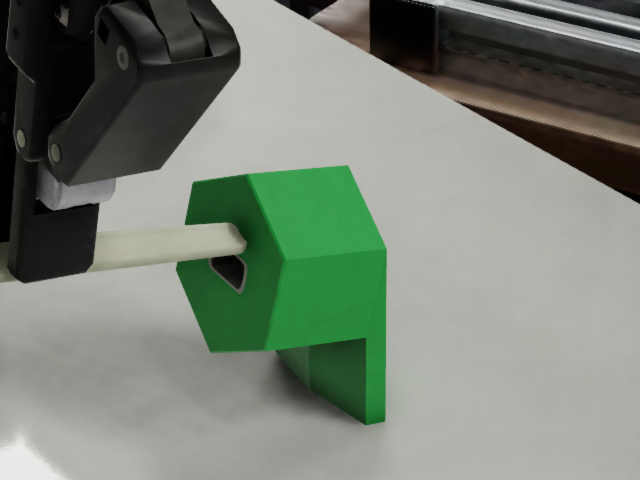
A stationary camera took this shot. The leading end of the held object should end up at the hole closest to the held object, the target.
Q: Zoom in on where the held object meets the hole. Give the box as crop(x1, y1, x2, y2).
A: crop(120, 150, 310, 340)
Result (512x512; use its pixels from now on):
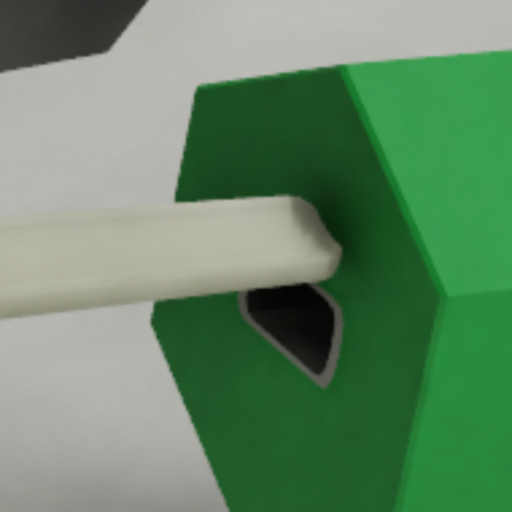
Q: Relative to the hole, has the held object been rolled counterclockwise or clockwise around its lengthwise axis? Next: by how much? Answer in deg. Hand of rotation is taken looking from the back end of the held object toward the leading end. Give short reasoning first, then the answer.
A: Across its leading end, its midline runs from [304, 204] to [345, 269]
Matched to the hole, that would run from [301, 215] to [349, 258]
So it's rolled about 16° clockwise
=> clockwise, 16°
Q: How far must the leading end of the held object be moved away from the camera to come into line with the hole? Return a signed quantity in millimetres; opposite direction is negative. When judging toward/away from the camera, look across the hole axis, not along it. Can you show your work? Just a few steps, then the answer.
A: Leading end at [325, 236], hole at [290, 310]
Gap along the axis ≈ 0.6 mm
Pushed straight in, it lands at [330, 235]
Its miss has a component of 47.6 px toward the camera
Scale that way ≈ 5.32 px/mm
Offset = 47.6 / 5.32 = 8.9 mm
=> 8.9
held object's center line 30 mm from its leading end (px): [69, 260]
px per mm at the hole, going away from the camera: 5.3
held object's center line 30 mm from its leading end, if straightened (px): [73, 262]
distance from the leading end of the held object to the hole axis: 11.5 mm
